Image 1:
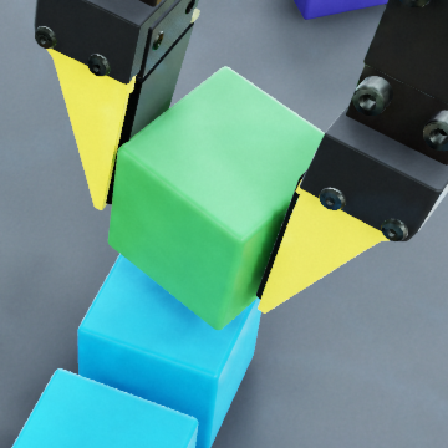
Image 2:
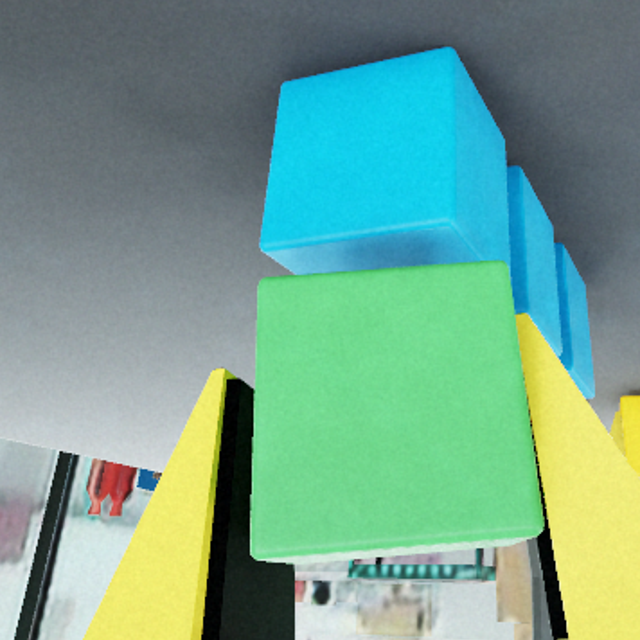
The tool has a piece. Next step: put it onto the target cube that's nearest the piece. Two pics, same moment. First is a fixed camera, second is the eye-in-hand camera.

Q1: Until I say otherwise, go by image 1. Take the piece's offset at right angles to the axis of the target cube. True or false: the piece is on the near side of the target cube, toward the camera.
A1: False

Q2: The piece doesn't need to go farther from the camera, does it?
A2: No, it doesn't.

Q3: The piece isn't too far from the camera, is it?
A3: Yes, it is.

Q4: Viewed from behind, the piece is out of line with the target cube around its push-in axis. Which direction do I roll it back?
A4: Counterclockwise

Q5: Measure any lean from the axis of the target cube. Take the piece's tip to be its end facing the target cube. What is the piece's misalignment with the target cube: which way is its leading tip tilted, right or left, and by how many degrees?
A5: Left, 4 degrees

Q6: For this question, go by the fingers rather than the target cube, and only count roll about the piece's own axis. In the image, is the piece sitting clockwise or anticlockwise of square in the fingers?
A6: clockwise

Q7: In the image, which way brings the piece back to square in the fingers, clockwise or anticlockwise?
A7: anticlockwise

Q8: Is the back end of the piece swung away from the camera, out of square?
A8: No

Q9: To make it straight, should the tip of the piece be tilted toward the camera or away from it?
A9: The tip should be tilted 4° toward the camera.

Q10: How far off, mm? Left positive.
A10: -6.4 mm

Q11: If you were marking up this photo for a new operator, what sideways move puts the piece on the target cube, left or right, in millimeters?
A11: Left, 6.4 mm
